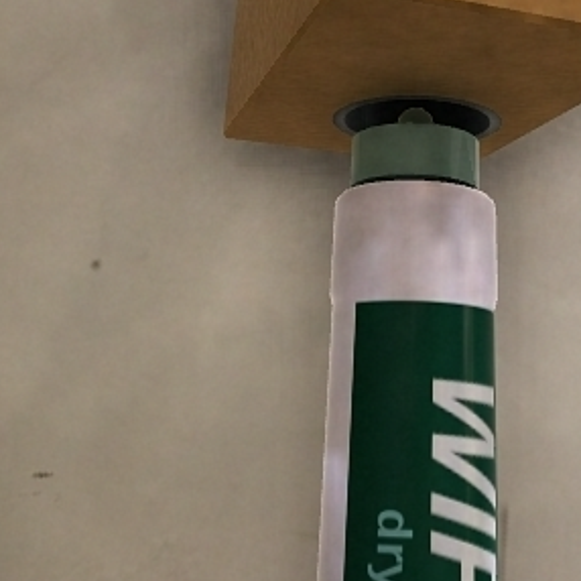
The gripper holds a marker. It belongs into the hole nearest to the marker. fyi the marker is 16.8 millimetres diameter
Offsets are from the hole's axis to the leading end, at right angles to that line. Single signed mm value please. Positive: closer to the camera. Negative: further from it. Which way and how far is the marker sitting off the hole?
9
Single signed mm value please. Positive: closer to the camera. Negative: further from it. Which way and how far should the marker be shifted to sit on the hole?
-9
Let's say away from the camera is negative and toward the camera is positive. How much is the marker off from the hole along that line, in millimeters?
+9 mm
